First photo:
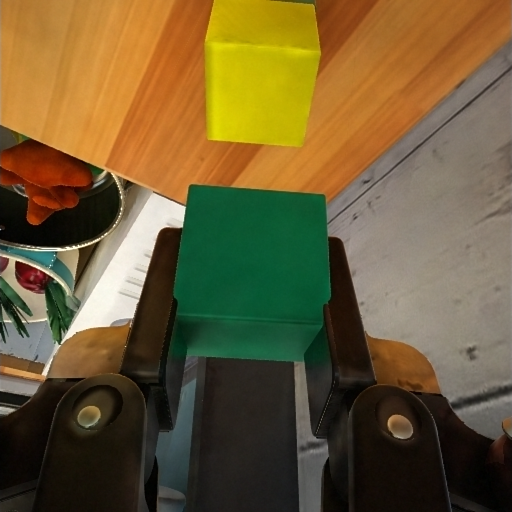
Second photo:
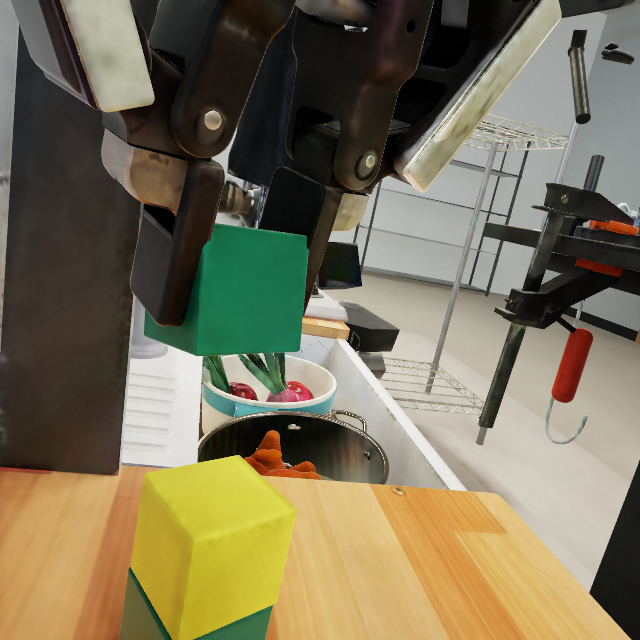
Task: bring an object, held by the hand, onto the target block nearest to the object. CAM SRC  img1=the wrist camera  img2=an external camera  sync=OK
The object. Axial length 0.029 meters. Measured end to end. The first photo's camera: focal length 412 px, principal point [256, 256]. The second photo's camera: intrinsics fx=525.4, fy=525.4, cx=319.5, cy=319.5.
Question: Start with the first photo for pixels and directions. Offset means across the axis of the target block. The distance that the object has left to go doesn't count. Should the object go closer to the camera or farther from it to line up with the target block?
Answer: Closer
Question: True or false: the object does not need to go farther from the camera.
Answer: True
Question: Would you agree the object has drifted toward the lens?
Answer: No
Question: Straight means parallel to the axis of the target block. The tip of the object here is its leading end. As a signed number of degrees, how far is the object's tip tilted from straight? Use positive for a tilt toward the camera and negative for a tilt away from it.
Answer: +10°
